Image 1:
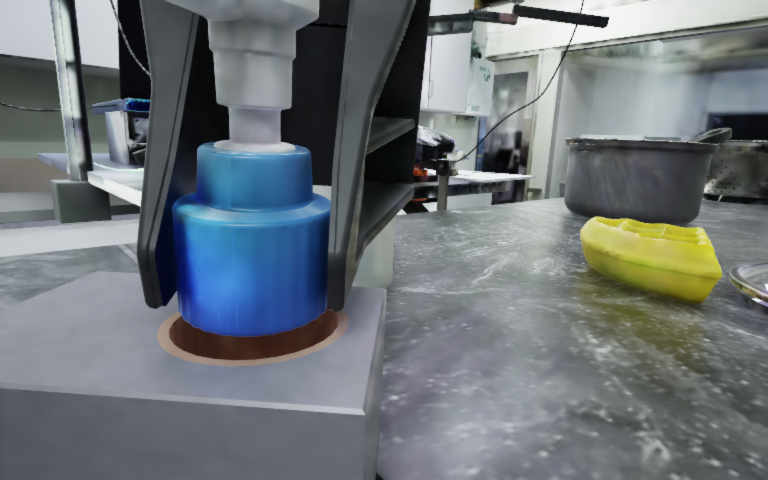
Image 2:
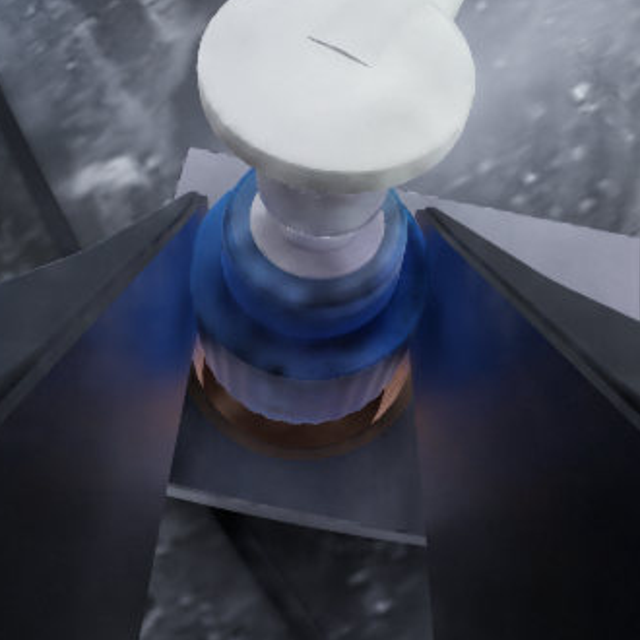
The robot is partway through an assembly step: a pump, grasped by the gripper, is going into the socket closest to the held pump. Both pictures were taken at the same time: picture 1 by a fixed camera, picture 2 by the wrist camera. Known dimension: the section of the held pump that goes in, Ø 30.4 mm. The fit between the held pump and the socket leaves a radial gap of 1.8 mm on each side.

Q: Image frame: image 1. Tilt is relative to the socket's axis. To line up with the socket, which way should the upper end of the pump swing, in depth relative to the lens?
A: Away from the lens
